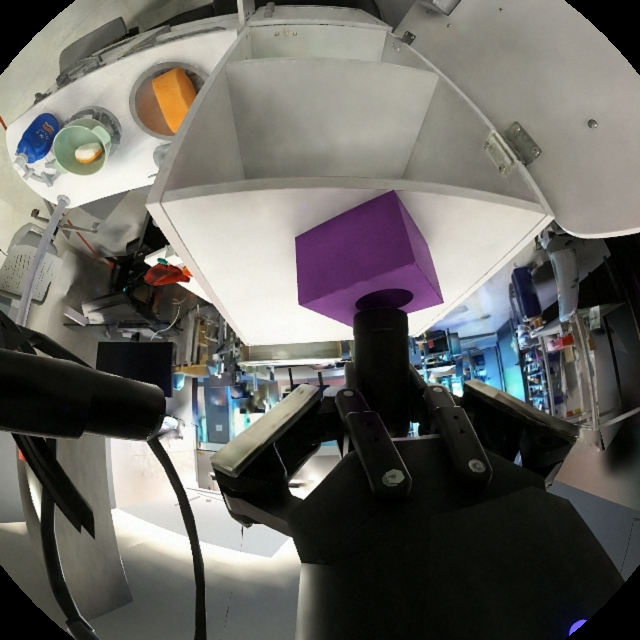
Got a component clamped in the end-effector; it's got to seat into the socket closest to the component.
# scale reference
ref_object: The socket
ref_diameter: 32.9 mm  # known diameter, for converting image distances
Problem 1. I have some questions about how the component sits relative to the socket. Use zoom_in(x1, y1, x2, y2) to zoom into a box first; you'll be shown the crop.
zoom_in(310, 240, 520, 450)
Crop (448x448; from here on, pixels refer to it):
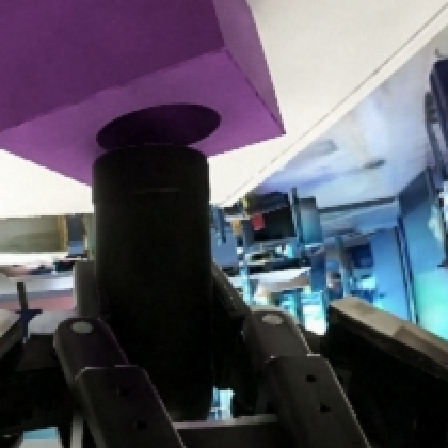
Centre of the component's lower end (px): [149, 158]
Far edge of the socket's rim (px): [161, 152]
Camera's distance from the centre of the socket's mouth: 15.4 cm
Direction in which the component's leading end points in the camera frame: [0.01, -0.97, 0.25]
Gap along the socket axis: 3 mm
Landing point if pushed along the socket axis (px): [147, 147]
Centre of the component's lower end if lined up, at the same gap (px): [161, 143]
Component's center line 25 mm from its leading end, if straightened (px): [163, 247]

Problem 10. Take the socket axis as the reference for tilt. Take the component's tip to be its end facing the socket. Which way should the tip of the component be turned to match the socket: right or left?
Left

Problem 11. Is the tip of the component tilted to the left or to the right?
The tip is tilted to the right.

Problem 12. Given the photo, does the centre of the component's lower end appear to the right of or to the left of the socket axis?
Left

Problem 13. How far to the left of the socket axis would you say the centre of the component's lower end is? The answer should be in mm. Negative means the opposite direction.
4

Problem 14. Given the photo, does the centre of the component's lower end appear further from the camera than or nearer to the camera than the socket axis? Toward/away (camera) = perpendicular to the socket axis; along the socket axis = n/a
Further

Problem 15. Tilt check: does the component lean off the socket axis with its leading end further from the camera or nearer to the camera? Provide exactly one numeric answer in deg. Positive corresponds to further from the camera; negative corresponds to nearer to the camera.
-4

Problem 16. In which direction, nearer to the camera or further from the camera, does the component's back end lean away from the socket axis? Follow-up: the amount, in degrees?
4° further
